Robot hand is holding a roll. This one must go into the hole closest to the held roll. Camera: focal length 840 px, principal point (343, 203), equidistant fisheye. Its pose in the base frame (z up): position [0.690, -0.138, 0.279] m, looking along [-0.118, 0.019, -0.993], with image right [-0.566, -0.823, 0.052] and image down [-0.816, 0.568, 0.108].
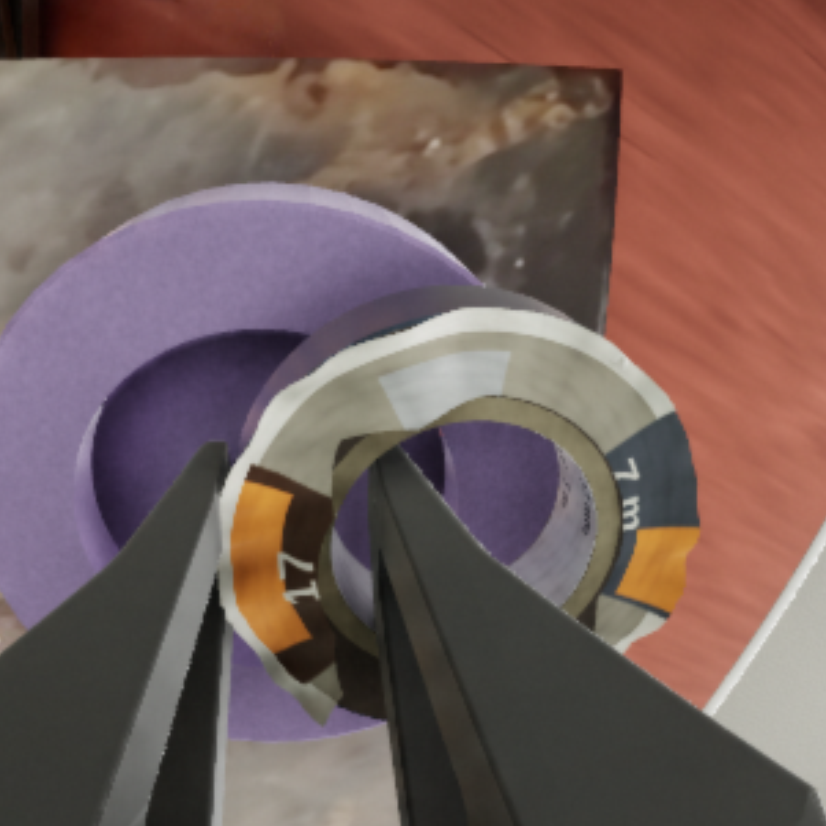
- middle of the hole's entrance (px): (264, 515)
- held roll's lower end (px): (445, 489)
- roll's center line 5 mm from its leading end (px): (451, 504)
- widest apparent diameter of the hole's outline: 385 px
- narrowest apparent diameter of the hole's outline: 336 px
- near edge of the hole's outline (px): (234, 330)
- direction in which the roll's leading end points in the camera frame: [-0.04, -0.09, 1.00]
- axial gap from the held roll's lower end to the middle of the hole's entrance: 12.6 mm
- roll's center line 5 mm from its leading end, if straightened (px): (451, 504)
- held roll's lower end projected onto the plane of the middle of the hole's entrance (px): (432, 455)
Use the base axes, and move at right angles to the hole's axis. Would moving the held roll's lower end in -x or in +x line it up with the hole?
+x
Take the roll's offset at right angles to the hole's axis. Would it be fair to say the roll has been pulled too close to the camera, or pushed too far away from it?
pulled
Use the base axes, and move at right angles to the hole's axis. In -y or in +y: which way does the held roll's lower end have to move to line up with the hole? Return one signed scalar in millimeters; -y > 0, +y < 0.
-27.8
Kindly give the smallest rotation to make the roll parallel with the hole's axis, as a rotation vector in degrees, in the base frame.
[0, -1, 0]
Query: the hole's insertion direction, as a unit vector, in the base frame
[0.00, 0.00, -1.00]
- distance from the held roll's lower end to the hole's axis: 28.6 mm
